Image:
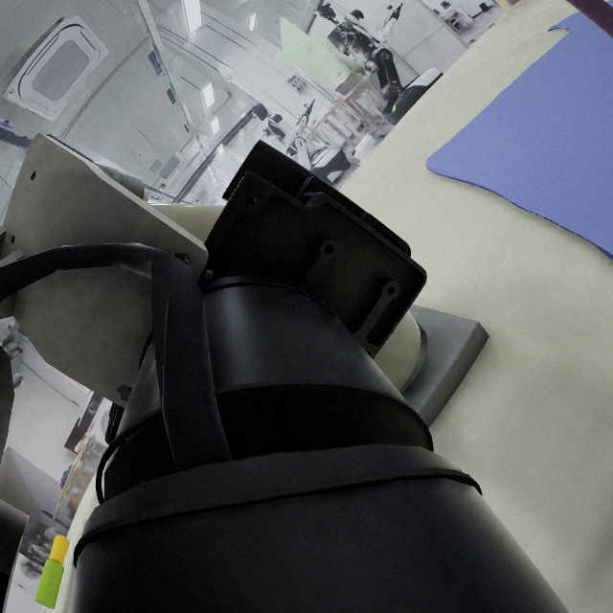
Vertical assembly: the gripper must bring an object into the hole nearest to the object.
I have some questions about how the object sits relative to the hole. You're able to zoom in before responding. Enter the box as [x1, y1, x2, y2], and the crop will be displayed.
[320, 300, 500, 480]
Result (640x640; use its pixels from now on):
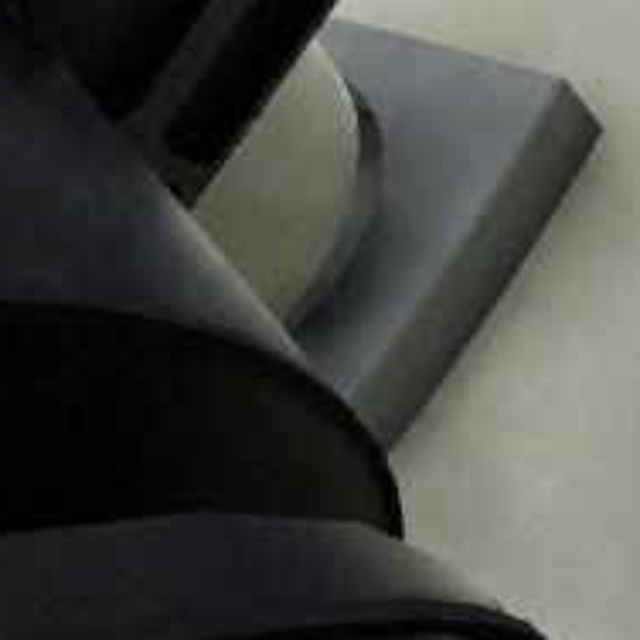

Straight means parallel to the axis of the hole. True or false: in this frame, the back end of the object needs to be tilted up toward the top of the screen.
True

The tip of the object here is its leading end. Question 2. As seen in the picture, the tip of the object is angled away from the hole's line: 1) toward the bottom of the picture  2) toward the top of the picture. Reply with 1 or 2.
2

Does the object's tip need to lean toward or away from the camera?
It needs to lean away from the camera.

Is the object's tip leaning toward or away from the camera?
It's leaning toward the camera.

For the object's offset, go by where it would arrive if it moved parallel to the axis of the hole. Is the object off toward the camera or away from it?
toward

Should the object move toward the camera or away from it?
away

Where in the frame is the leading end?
(243, 210)

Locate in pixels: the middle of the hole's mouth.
(238, 216)

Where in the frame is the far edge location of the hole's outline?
(166, 159)

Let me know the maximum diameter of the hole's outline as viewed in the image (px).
349

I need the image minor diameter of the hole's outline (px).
209

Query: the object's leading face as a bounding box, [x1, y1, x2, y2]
[143, 62, 361, 368]

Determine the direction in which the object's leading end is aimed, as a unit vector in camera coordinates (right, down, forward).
[0.86, 0.46, 0.23]

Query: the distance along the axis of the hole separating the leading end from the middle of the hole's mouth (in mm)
9.9

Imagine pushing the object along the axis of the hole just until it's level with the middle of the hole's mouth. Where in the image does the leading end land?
(275, 236)

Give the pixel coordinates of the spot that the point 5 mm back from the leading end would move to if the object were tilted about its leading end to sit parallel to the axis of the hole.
(226, 197)
